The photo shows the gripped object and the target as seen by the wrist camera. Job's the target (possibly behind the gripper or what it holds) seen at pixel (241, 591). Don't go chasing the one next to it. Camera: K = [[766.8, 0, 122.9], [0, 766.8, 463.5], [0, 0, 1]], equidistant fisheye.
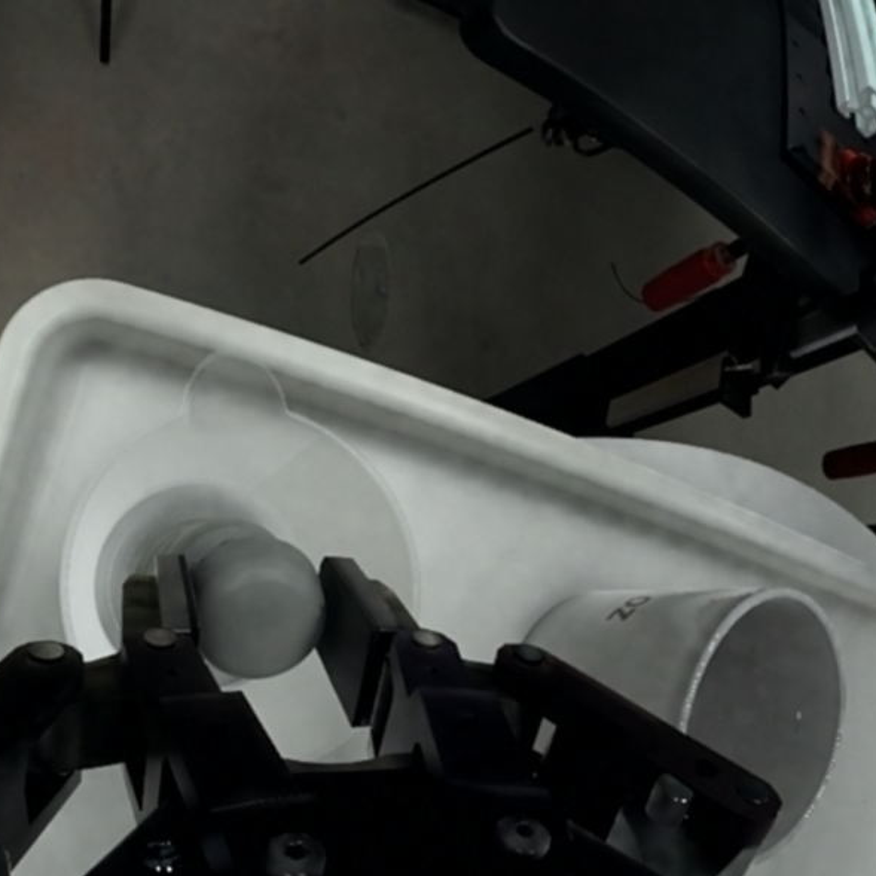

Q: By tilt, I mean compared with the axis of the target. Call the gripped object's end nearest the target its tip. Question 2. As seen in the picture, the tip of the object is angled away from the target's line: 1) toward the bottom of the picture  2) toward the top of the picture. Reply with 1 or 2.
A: 2
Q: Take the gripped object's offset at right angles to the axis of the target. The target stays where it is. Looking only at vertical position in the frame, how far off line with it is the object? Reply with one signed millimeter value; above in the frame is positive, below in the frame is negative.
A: -2.3 mm
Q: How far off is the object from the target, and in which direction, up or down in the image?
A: 2.3 mm down
